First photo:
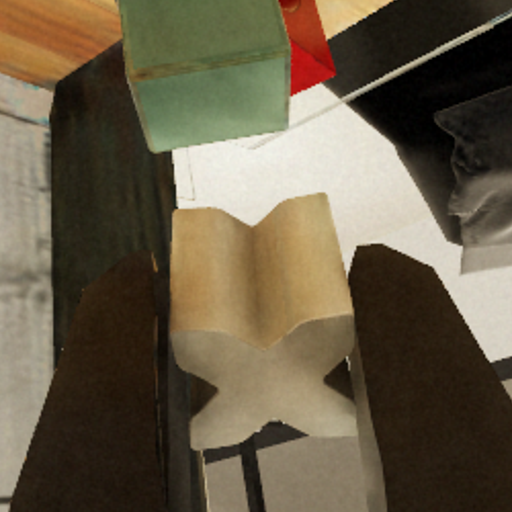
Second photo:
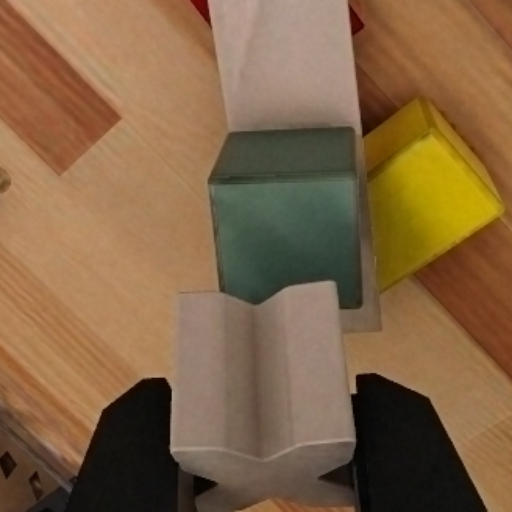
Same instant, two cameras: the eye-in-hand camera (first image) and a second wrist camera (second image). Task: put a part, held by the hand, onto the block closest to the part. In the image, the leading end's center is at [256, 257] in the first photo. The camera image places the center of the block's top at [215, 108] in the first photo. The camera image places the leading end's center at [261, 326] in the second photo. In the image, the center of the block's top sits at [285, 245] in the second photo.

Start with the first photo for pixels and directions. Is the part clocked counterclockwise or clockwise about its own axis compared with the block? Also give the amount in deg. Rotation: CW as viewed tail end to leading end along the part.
0°
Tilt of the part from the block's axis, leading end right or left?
Right
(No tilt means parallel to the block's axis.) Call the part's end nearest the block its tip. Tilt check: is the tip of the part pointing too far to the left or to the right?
right
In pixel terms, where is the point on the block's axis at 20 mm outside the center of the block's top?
[233, 208]
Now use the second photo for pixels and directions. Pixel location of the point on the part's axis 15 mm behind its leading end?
[266, 416]
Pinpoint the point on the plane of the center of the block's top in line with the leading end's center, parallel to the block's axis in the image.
[274, 245]
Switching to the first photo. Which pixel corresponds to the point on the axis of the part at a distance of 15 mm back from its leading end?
[263, 331]
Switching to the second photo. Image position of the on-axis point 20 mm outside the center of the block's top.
[279, 298]
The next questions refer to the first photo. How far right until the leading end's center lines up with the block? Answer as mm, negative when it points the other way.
-2.2
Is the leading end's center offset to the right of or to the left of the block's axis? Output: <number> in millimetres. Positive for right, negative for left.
2.2
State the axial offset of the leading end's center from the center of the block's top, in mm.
29.0
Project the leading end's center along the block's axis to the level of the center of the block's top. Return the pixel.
[227, 106]
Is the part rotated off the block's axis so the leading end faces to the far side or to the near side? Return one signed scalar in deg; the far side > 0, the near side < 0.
28
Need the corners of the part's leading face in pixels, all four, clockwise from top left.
[171, 206], [327, 190], [334, 305], [192, 318]
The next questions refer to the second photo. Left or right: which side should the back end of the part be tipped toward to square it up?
Left
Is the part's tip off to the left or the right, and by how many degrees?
The left, 10°
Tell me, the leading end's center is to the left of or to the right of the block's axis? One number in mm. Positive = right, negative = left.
-2.2
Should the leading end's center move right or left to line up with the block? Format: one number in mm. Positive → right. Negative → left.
2.2
